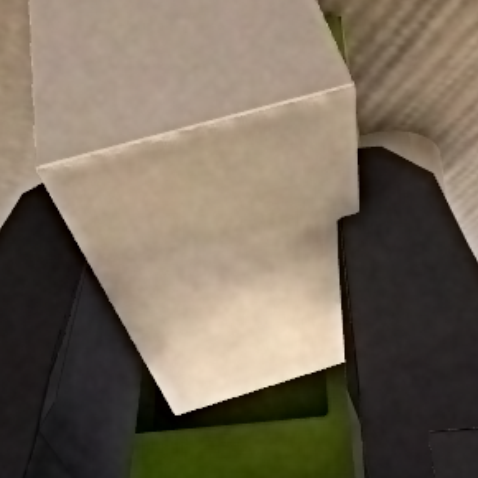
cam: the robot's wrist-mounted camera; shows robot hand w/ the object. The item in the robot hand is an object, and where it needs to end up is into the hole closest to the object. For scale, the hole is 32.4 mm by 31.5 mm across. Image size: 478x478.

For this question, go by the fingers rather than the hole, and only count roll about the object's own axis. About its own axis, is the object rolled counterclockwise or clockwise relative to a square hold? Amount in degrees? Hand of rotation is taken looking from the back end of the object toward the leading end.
13.7 deg counterclockwise
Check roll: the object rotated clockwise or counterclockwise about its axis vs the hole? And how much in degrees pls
13.7 deg counterclockwise
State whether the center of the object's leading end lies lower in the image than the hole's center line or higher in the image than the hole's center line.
higher
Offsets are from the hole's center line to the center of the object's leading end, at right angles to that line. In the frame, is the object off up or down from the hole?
up
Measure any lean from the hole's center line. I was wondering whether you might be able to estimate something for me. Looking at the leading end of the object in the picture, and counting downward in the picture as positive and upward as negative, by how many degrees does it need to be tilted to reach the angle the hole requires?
-6.6°
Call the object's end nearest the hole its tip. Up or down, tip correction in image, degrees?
Up 6.6°
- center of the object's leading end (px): (251, 302)
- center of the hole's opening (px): (225, 322)
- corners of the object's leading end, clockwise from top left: (149, 253), (313, 206), (366, 358), (175, 419)
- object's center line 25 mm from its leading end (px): (228, 220)
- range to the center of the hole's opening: 13.4 cm
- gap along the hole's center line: 4.4 mm
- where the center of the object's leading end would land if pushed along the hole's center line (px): (256, 311)
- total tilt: 8.0 deg
